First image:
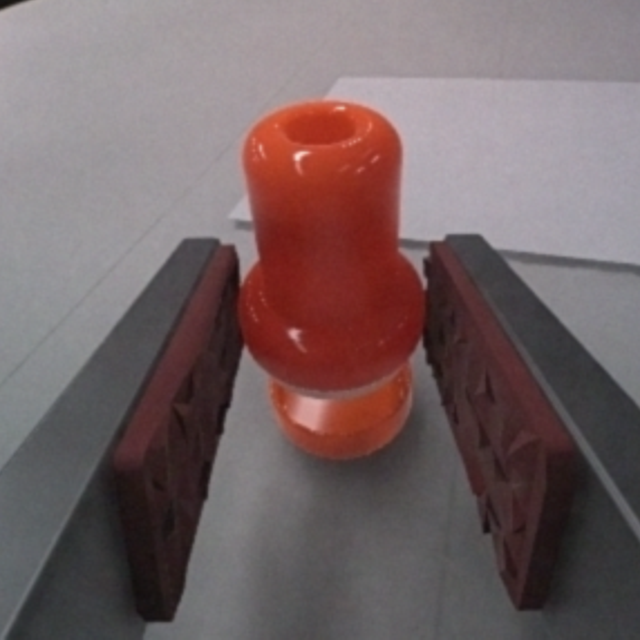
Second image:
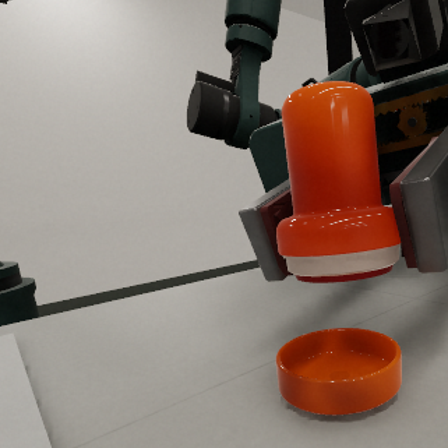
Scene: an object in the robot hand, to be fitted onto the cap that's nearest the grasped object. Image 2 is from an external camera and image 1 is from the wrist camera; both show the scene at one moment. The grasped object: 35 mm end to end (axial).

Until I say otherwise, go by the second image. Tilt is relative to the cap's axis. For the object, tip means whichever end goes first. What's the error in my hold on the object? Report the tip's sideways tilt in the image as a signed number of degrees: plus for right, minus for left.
2°

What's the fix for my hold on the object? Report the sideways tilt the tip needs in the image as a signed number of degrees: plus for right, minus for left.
-2°

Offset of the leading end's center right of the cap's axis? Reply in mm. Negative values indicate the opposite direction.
2.3

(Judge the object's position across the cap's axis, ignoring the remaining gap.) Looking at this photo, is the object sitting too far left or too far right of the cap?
It's sitting too far right.

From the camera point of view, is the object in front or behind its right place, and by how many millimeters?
Behind, 5.2 mm

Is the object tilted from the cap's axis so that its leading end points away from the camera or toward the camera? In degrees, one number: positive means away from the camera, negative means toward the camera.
-3
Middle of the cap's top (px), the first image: (339, 372)
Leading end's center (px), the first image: (334, 340)
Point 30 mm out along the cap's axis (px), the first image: (320, 238)
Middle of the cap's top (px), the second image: (337, 350)
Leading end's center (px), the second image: (343, 272)
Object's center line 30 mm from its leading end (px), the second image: (328, 121)
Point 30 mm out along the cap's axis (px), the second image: (327, 200)
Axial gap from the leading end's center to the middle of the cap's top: 14.9 mm
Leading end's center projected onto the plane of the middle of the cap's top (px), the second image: (348, 339)
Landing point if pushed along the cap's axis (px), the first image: (342, 399)

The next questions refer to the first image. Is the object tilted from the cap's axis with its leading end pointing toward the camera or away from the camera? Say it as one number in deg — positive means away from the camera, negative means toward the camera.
2
